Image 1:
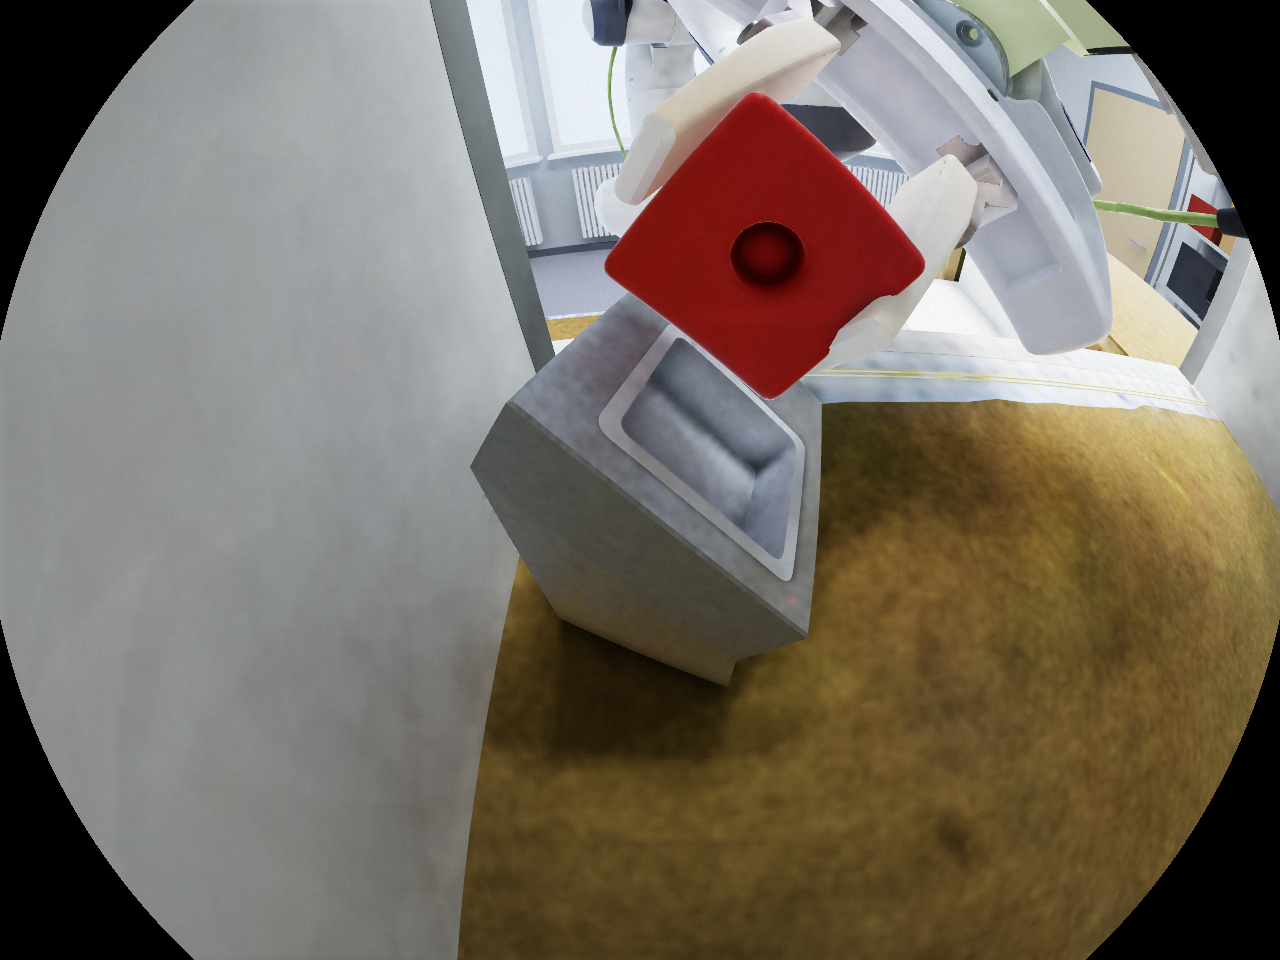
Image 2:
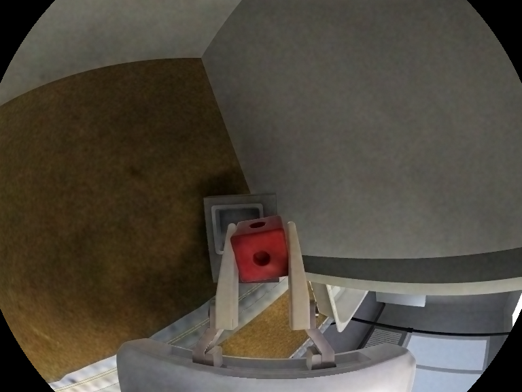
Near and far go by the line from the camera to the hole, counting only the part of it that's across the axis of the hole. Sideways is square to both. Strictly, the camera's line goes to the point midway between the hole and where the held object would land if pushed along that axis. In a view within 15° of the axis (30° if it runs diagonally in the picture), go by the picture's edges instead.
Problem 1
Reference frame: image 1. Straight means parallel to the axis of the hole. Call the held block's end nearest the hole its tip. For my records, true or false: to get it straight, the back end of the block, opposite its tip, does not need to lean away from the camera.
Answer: True

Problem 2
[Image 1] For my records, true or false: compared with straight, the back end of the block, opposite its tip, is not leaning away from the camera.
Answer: False

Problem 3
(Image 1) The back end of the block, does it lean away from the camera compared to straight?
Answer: Yes

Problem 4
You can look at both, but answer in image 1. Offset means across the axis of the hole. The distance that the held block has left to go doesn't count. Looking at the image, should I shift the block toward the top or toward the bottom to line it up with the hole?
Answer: Shift it toward the bottom of the image.

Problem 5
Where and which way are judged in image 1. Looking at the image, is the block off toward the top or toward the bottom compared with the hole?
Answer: It's off toward the top of the image.

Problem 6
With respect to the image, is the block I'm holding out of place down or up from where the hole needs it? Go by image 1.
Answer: up
